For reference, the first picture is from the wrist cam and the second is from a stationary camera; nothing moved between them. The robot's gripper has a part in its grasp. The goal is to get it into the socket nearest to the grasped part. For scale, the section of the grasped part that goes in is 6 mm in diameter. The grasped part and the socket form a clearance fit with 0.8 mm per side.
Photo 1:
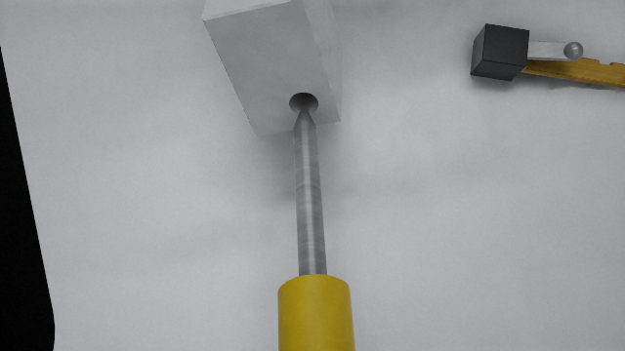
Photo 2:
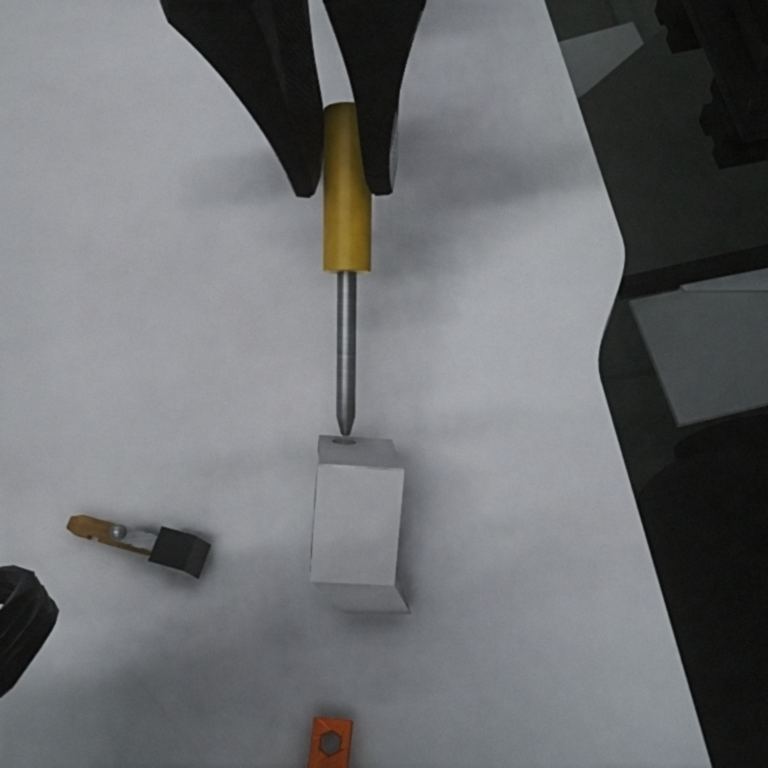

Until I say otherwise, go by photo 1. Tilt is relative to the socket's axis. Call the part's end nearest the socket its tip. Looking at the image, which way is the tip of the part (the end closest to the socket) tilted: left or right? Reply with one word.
left
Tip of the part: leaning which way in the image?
Left
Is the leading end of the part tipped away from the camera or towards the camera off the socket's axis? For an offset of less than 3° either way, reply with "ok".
towards
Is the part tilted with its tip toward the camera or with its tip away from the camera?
It's tilted 5° with its tip toward the camera.
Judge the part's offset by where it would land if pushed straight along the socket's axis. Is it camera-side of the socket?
No.
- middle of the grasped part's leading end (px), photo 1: (303, 113)
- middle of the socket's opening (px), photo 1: (303, 103)
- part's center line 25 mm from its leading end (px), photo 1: (308, 190)
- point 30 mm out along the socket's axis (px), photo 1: (297, 191)
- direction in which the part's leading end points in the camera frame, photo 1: [-0.05, -0.78, 0.62]
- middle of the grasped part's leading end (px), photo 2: (345, 435)
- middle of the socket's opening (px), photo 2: (344, 441)
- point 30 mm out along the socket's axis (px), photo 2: (351, 346)
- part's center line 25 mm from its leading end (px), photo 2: (346, 355)
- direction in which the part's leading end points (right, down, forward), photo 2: [-0.01, 1.00, 0.04]
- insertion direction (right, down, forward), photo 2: [-0.08, 0.99, 0.14]
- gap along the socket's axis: 0.2 cm
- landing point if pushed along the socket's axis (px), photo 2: (345, 440)
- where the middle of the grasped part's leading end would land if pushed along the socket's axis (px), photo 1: (304, 108)
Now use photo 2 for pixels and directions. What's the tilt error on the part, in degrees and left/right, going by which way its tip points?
4° right
